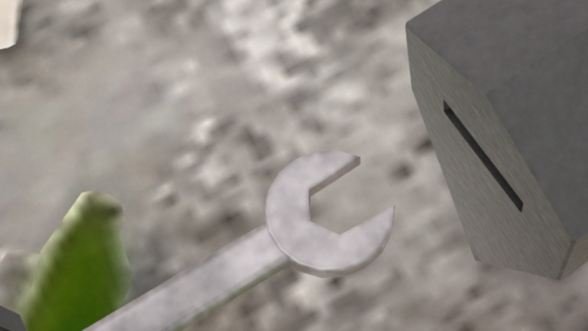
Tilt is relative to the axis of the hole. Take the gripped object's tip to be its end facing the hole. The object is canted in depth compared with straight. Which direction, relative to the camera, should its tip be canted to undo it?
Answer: Toward the camera

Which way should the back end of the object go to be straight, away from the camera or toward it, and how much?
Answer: Away from the camera, 7 degrees.

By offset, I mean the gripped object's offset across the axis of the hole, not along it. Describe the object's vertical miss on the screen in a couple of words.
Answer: Too far up

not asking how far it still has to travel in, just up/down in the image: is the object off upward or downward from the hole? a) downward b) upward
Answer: b

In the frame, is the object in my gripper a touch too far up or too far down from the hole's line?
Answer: up

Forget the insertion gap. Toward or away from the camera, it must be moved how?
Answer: Away from the camera

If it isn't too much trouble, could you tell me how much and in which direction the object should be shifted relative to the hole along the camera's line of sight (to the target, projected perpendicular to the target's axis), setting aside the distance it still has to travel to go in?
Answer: 10.8 mm away from the camera

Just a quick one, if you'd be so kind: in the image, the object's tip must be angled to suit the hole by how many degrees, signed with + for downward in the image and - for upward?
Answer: -2°

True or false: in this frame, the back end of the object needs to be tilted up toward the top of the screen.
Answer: False

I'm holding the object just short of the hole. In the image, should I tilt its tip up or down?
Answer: Up
